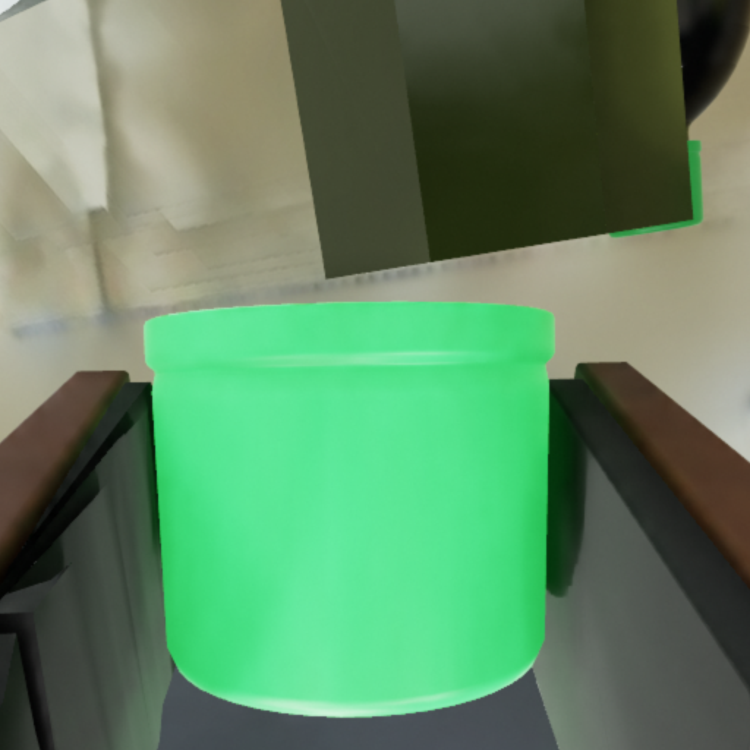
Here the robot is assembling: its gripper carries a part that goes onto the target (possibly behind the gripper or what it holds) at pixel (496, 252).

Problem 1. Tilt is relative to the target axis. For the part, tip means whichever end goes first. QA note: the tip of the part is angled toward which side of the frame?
Right

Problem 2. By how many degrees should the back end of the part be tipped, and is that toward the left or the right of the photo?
7°, toward the right.

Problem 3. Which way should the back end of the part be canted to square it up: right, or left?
It should be canted right.

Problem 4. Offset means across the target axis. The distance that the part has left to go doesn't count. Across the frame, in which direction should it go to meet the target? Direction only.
right

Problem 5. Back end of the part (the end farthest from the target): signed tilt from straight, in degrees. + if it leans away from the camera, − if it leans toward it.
-8°

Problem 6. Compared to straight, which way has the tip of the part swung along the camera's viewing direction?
Away from the camera

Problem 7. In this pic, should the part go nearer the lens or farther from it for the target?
Nearer
